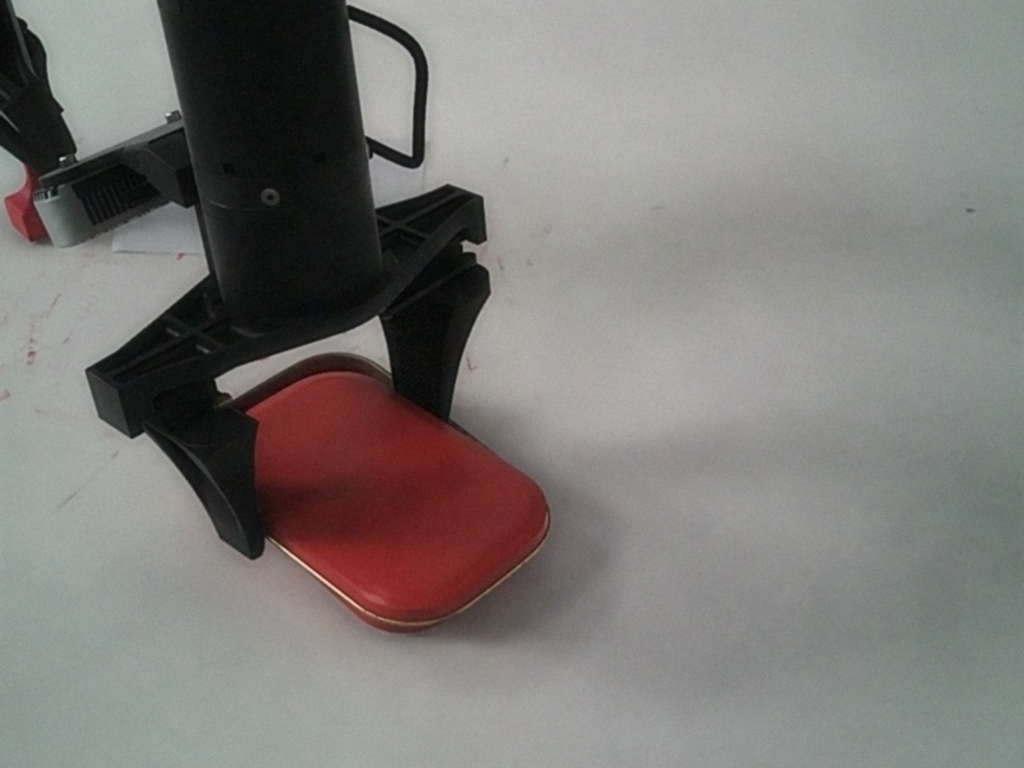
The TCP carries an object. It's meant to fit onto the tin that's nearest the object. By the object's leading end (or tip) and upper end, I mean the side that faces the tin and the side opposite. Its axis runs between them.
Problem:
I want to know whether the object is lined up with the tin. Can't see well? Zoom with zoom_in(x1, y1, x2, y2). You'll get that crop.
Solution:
zoom_in(100, 208, 660, 768)
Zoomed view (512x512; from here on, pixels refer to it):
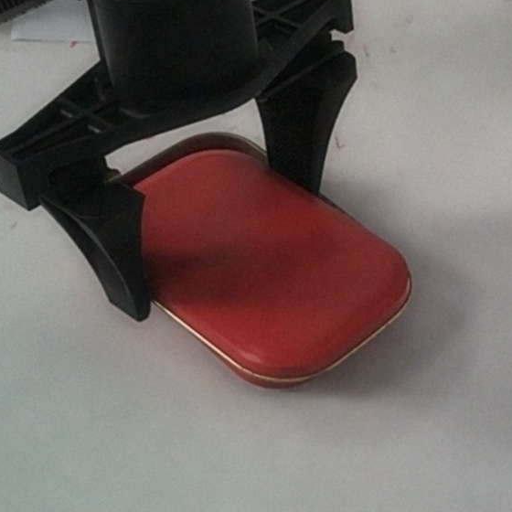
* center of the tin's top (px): [243, 232]
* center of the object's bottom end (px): [249, 260]
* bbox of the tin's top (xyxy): [102, 131, 391, 354]
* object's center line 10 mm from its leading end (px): [247, 242]
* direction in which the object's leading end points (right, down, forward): [0.01, 0.78, 0.63]
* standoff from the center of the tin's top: 7.1 mm
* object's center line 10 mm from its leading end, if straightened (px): [248, 243]
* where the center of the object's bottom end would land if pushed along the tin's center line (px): [250, 271]
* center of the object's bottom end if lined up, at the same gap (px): [242, 221]
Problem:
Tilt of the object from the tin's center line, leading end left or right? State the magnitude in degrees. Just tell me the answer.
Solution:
0°
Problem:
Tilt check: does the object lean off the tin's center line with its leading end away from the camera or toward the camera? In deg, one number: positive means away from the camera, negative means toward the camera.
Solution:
-5
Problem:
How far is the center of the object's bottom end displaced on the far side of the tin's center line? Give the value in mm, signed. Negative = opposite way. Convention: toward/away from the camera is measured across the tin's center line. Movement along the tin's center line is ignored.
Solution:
-22.3
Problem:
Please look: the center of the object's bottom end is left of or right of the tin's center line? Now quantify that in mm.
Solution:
right, 1.5 mm
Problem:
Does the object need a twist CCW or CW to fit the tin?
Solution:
It needs a 2° twist CW.
